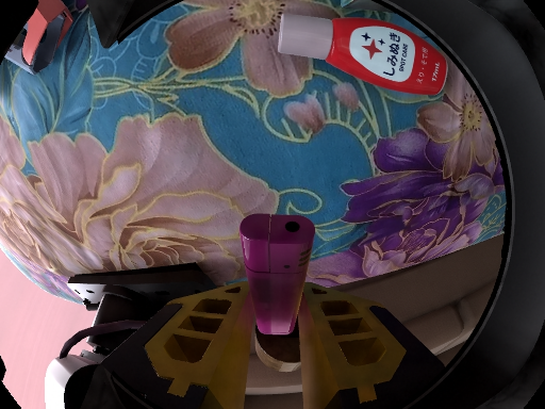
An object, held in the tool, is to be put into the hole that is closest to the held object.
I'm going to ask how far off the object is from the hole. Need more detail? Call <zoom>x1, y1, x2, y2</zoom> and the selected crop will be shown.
<zoom>210, 250, 350, 390</zoom>
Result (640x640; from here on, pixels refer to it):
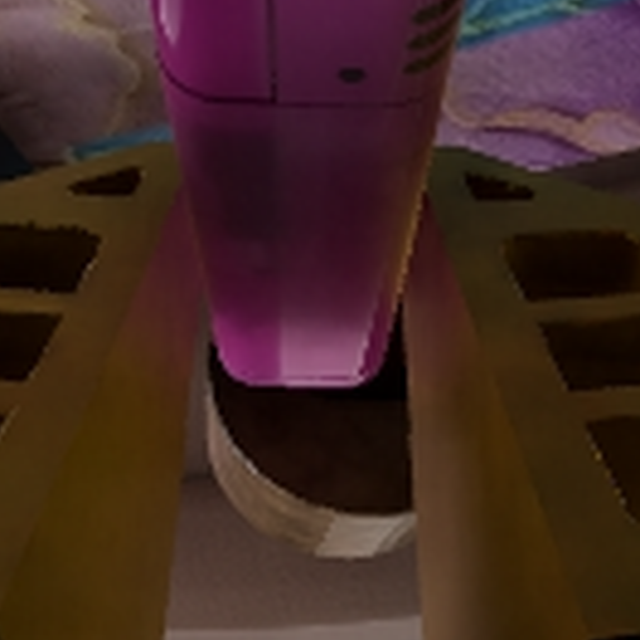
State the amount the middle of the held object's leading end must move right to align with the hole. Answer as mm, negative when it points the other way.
8.9
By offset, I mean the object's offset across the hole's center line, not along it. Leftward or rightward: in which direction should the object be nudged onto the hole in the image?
Rightward
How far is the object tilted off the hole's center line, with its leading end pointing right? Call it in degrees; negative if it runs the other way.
3
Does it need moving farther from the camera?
Yes.
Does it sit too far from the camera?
No.
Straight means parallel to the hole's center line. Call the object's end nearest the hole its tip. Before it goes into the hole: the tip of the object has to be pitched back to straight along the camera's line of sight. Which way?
Toward the lens
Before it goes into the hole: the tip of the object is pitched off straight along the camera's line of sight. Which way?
Away from the lens
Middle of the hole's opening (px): [372, 361]
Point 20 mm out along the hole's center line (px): [394, 304]
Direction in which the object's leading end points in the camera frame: [0.01, 0.76, 0.65]
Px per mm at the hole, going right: 7.7
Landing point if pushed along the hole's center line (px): [296, 375]
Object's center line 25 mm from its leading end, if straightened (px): [319, 264]
